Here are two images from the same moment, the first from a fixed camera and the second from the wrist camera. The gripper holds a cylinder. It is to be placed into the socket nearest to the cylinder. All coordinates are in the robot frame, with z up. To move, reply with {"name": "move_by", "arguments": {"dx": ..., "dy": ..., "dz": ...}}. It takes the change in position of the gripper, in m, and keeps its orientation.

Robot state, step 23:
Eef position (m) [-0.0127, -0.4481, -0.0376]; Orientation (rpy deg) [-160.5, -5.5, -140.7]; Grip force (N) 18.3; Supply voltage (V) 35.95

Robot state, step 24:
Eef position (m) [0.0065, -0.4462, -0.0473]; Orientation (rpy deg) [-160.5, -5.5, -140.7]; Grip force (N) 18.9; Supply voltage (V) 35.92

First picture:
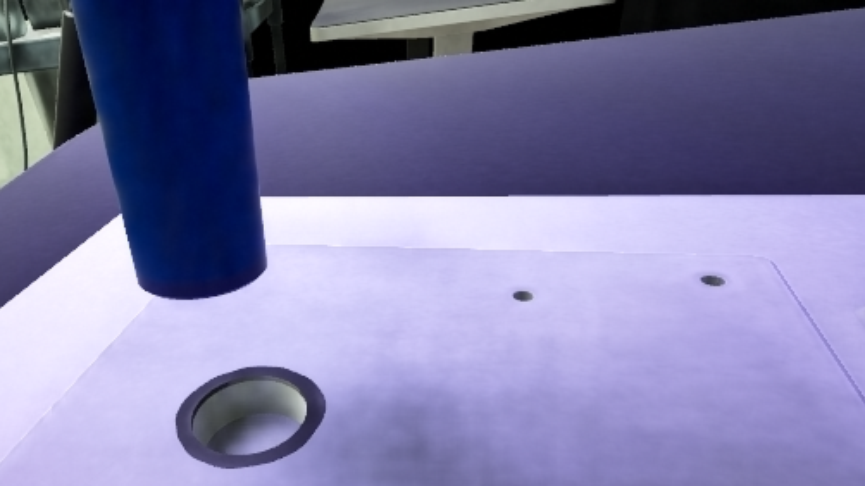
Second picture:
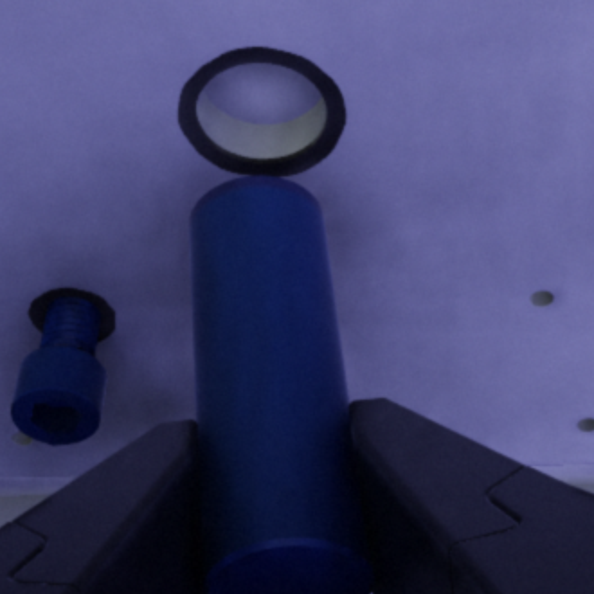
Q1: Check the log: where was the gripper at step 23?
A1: [-0.0127, -0.4481, -0.0376]
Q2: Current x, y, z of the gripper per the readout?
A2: [0.0065, -0.4462, -0.0473]
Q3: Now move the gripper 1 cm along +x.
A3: {"name": "move_by", "arguments": {"dx": 0.0100, "dy": 0.0000, "dz": 0.0000}}
